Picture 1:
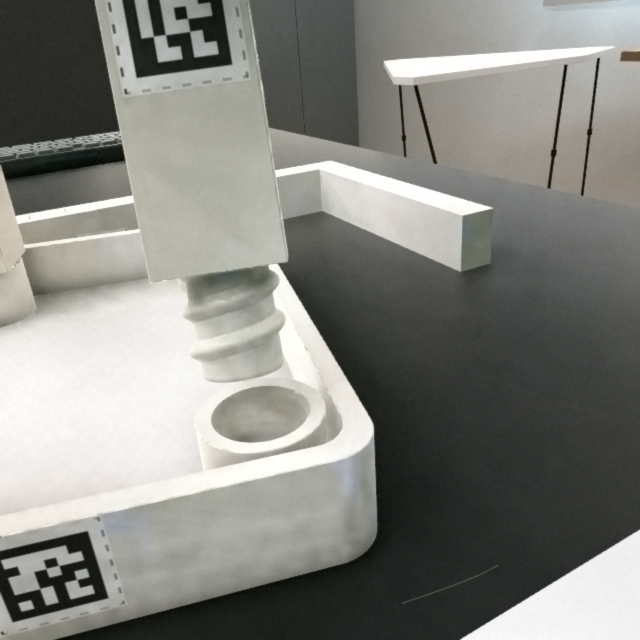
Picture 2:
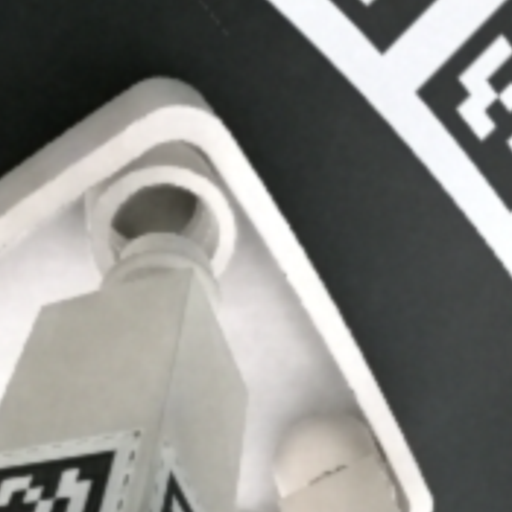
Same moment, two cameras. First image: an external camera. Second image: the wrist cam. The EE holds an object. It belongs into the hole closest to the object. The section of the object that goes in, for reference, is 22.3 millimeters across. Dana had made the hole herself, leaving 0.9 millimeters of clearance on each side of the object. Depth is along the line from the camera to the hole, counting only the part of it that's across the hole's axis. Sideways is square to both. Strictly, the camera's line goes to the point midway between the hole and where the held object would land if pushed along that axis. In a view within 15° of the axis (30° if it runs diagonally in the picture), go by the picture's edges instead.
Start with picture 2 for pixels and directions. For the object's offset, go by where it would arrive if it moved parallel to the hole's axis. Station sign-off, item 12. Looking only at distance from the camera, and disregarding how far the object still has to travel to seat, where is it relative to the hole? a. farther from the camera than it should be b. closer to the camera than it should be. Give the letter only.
a
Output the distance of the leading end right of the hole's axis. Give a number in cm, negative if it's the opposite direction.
-0.17
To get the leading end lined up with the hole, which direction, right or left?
Right
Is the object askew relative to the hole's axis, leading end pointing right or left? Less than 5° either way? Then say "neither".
Right
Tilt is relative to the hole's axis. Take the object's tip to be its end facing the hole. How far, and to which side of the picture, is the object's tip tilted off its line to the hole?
15.8° to the right
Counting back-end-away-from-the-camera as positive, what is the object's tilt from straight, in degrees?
6.0 degrees
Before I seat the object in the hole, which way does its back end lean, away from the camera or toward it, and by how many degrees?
Away from the camera, by 6.0 degrees.
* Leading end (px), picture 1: (244, 372)
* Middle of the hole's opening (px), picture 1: (260, 412)
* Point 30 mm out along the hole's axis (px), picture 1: (245, 302)
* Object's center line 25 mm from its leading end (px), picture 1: (226, 271)
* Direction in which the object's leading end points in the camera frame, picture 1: [0.15, 0.98, 0.16]
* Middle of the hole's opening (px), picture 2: (164, 236)
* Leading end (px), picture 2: (166, 270)
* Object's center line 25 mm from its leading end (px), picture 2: (147, 346)
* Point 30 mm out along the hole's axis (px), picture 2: (182, 298)
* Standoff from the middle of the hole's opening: 1.07 cm
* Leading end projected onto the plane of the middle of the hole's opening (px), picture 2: (160, 250)
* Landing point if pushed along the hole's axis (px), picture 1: (249, 408)
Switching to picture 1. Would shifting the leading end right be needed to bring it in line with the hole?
Yes
